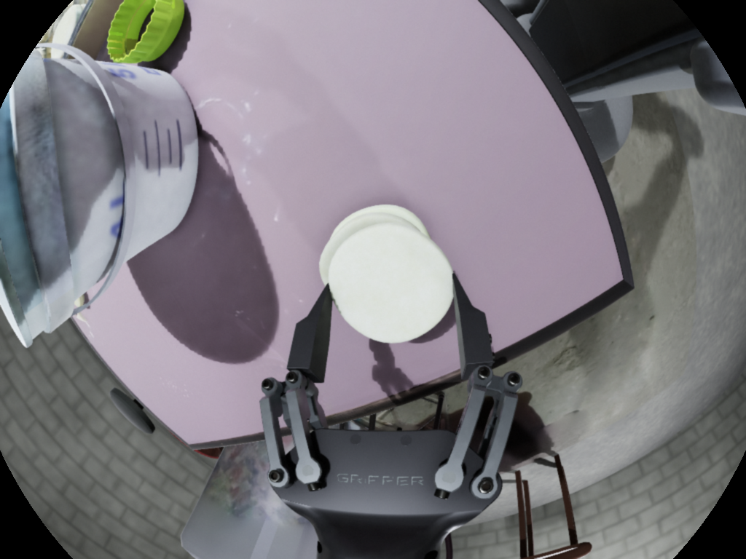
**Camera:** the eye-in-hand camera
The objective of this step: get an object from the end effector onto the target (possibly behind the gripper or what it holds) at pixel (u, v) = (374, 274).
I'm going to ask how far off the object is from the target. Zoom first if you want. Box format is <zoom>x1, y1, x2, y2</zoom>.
<zoom>230, 150, 510, 430</zoom>
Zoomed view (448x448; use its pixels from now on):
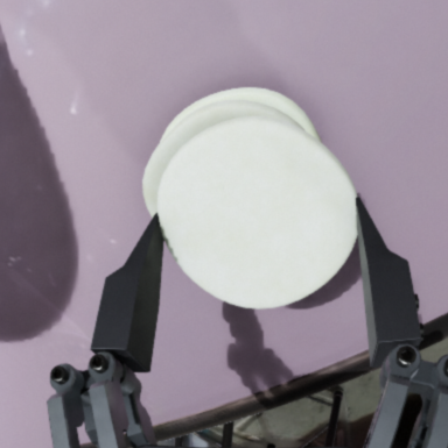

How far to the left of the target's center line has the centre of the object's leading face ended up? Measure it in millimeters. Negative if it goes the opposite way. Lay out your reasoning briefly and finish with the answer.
Leading end at [257, 213], target at [230, 198]
Gap along the axis ≈ 8.6 mm
Pushed straight on, it lands at [259, 203]
Its miss has a component of 29.4 px right
Scale that way ≈ 2.53 px/mm
Offset = 29.4 / 2.53 = 11.6 mm
Answer: -11.6

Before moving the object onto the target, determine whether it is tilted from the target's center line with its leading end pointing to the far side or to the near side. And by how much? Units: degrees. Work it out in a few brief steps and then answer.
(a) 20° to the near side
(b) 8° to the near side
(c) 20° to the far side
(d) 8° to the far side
If it were straight, the object would be seen about 28° from end-on
It's seen about 20° from end-on
Its rear end leans 28 - 20 = 8° to the near side, so its leading end points to the far side
Answer: d

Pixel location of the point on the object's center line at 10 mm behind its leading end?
[255, 222]

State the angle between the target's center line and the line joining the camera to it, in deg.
28

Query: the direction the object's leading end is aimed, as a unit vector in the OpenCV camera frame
[0.14, -0.32, 0.94]

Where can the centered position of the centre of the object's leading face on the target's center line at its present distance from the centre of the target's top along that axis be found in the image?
[227, 208]
